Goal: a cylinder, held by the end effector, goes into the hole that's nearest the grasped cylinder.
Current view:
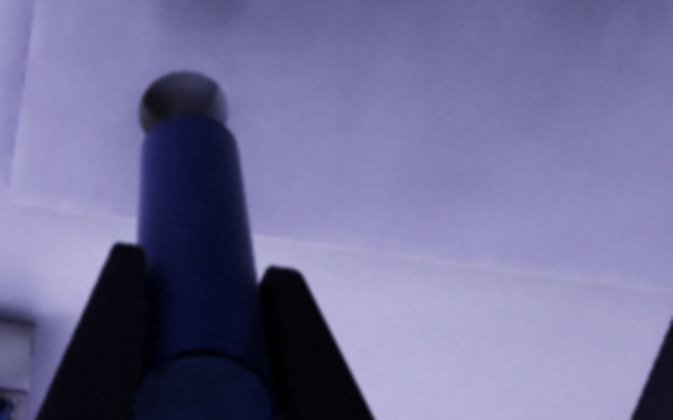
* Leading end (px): [189, 154]
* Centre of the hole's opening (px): [184, 112]
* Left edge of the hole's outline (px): [139, 120]
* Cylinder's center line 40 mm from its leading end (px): [199, 342]
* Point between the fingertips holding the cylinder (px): [186, 272]
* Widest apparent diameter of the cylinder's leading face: 99 px
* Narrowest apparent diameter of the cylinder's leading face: 83 px
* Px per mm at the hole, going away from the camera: 4.8
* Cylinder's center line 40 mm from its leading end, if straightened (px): [221, 319]
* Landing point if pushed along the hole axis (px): [177, 95]
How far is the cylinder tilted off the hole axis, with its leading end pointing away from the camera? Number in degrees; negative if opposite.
-4
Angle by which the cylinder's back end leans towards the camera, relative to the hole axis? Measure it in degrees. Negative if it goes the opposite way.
-4
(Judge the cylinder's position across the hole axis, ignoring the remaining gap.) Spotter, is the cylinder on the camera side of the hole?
Yes
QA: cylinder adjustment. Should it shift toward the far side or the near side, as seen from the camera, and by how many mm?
Far side, 3.7 mm
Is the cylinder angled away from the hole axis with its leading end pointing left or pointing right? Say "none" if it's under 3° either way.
Right
